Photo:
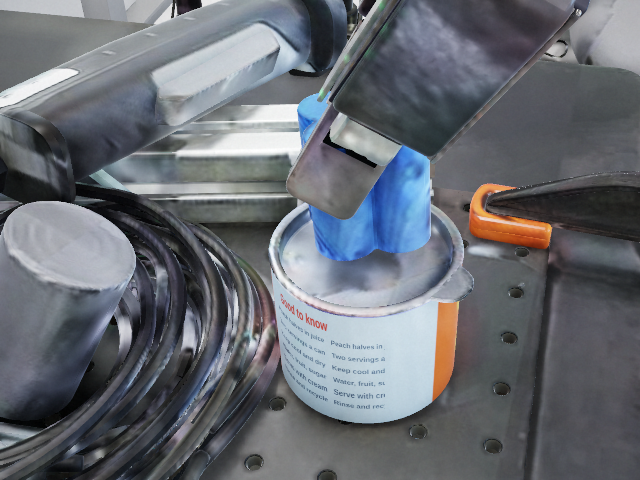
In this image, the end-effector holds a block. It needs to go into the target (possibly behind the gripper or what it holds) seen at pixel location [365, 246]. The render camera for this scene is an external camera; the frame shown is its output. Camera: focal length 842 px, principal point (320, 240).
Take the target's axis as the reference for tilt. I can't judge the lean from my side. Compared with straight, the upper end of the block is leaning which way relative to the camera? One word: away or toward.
away

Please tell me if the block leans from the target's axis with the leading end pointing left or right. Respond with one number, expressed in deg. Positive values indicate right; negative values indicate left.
+4

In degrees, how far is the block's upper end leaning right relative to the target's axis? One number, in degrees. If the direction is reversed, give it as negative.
-4
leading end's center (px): (368, 223)
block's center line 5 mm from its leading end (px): (367, 210)
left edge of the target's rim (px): (278, 245)
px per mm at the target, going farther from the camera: 1.9
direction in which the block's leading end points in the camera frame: [0.09, 0.80, 0.59]
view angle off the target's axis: 50°
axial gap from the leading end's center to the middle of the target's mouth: 9.5 mm
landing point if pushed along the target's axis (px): (368, 245)
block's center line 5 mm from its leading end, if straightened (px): (368, 211)
